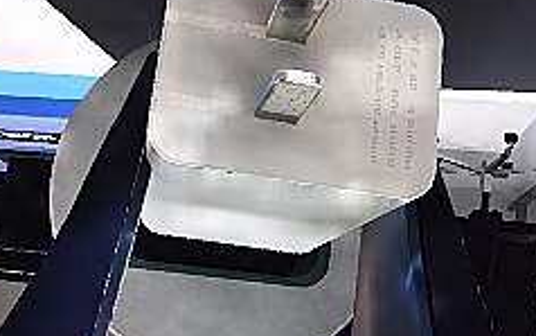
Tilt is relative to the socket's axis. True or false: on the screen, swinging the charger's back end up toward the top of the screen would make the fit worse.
True

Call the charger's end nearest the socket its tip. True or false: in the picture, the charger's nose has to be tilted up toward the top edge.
True

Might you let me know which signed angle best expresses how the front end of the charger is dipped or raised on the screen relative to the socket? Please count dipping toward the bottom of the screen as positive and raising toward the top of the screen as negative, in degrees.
+4°

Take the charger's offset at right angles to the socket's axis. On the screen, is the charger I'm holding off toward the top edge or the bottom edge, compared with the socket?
top

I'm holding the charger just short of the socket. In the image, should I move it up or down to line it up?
down

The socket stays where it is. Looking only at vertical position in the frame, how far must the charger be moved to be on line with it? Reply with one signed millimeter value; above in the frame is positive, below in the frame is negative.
-2.4 mm

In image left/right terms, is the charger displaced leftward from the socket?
No

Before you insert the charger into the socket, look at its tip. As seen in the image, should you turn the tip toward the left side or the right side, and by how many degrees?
The right side, 3 degrees
